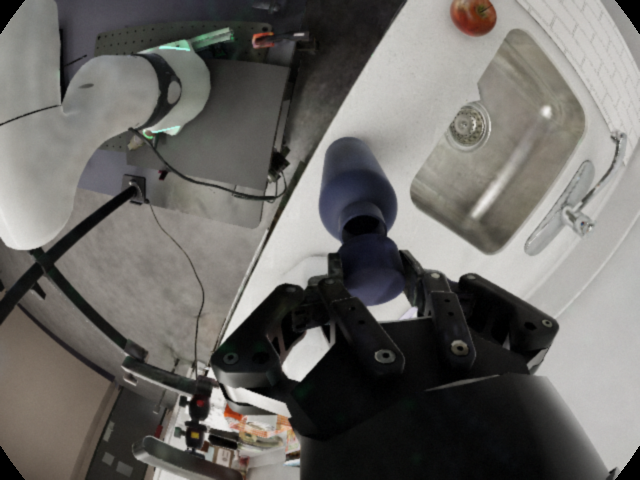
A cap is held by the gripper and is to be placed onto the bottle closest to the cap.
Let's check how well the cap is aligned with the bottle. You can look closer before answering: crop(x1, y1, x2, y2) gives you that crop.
crop(280, 190, 410, 320)
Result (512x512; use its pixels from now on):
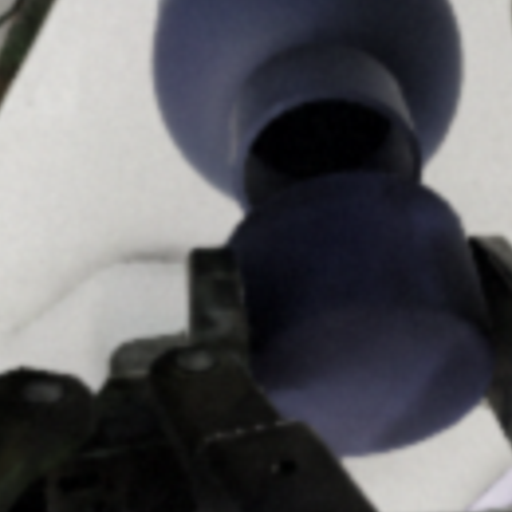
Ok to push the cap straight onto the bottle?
Not yet. Tilt the cap's back end 13° to the near side, pivoting on its leading end. Move the cap 1.6 mm to the near side. Then push it straight on.
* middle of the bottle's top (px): (328, 175)
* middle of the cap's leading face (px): (343, 258)
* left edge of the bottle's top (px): (233, 192)
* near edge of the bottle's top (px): (312, 90)
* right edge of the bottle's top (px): (423, 158)
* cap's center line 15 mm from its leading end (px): (355, 328)
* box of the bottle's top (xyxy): [232, 89, 422, 253]
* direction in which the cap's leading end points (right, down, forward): [-0.02, -0.71, 0.71]
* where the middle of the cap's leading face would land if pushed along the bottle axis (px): (330, 182)
